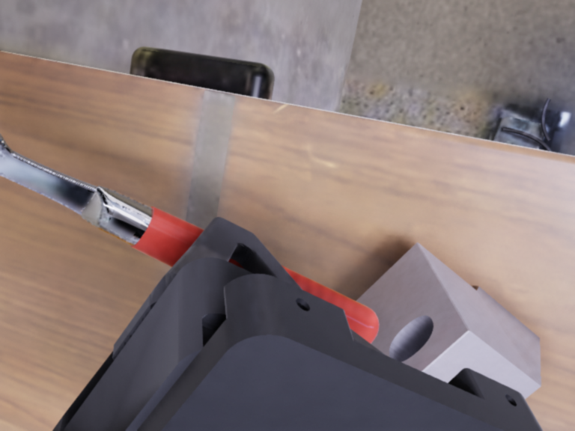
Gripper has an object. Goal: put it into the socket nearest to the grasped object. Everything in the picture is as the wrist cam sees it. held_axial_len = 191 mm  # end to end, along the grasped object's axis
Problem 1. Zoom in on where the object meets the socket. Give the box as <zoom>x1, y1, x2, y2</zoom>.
<zoom>330, 300, 450, 420</zoom>
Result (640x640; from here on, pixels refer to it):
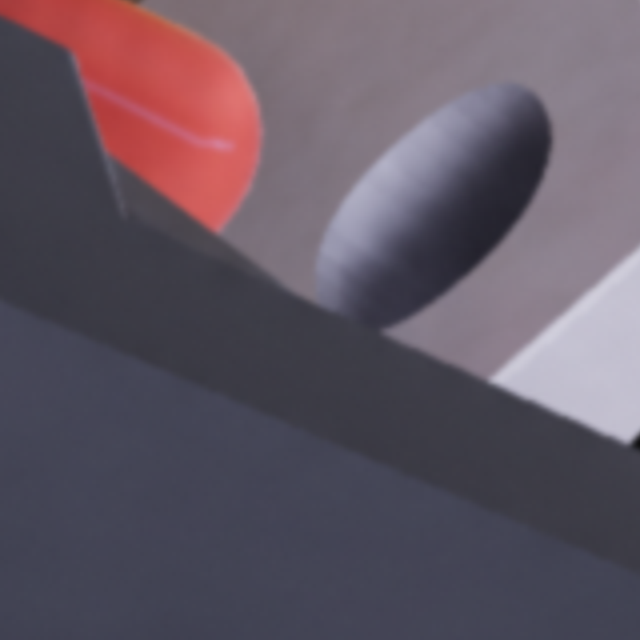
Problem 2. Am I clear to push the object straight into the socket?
Not yet. Tilt the object's rear end 8° toward the top of the picture and 4° further from the camera, pivoting on its leading end. Move the object 7.5 mm toward the top of the picture and 2.8 mm nearer to the camera. Then guide it straight in.
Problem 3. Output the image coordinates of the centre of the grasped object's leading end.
[211, 194]
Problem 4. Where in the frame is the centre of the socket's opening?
[430, 207]
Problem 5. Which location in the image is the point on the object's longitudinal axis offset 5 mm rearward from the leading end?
[153, 165]
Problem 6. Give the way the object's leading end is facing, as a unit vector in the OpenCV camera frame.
[0.79, 0.44, 0.42]
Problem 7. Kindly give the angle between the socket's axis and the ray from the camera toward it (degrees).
54°
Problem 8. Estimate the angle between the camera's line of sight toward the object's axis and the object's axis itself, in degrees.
54°
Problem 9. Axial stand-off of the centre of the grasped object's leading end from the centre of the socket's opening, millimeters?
12.2 mm
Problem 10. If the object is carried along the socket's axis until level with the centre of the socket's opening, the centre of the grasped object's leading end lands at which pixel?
[342, 287]
